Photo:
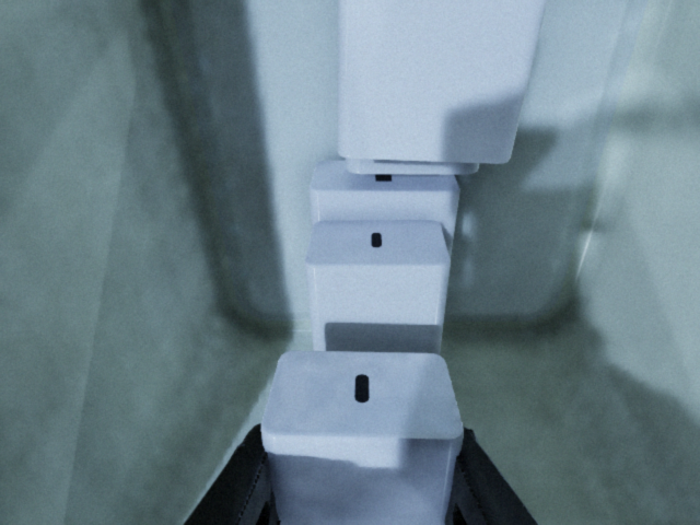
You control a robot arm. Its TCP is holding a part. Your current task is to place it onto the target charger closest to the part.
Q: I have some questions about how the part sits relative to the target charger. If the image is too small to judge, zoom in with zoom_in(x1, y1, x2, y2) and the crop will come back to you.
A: zoom_in(200, 125, 600, 525)
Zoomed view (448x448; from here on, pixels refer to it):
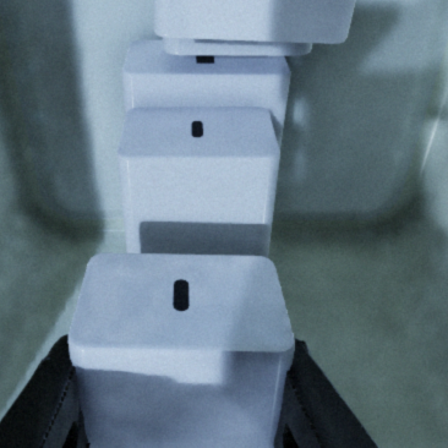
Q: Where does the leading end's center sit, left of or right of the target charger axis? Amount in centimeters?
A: 0.42 cm left
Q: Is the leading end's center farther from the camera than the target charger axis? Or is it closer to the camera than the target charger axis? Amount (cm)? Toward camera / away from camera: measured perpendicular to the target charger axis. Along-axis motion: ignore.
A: 0.98 cm farther
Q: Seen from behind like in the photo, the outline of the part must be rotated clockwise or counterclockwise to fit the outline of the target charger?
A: counterclockwise
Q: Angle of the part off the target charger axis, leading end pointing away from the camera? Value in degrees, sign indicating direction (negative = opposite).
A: 7
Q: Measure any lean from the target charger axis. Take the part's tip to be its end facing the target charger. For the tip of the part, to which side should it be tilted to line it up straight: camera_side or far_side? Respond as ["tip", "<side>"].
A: ["tip", "camera_side"]
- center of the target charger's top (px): [197, 224]
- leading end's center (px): [179, 325]
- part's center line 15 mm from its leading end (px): [179, 380]
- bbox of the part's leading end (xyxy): [93, 250, 270, 389]
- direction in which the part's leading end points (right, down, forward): [0.03, -0.44, 0.90]
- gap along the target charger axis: 2.38 cm
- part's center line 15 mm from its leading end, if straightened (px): [178, 386]
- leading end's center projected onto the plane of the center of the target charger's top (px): [181, 251]
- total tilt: 7°
